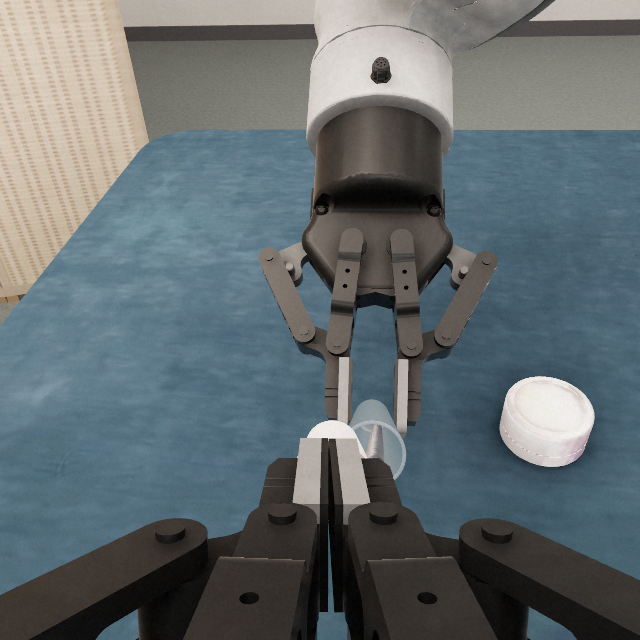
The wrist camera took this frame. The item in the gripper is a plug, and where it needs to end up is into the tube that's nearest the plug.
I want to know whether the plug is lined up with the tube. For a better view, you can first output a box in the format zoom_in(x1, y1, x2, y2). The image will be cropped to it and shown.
zoom_in(220, 360, 420, 560)
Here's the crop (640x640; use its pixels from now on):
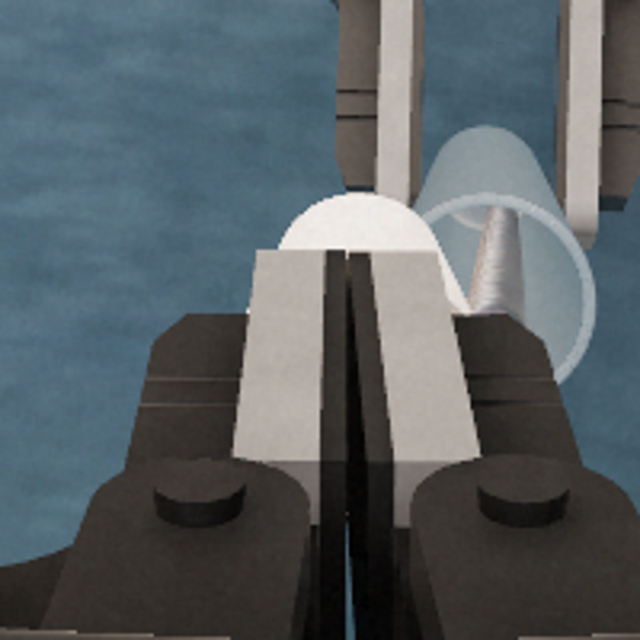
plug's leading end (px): x=359, y=272
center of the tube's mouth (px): x=488, y=301
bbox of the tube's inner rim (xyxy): [395, 206, 582, 398]
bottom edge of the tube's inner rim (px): x=489, y=398
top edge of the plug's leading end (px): x=359, y=190
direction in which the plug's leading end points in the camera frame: [0.02, -0.16, 0.99]
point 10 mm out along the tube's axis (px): x=489, y=313
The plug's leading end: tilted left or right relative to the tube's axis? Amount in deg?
Hard to tell from this view: probably between 9° left and 30° right. I'd look again from closer, or from another side.
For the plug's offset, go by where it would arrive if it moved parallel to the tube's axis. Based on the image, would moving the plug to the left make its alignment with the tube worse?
Yes
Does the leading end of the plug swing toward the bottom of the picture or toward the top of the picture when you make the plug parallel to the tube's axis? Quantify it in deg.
Can't tell exactly from this view: probably between 8° up and 31° down. A closer look or another angle would help.
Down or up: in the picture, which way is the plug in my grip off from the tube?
up
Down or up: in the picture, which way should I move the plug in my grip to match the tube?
down
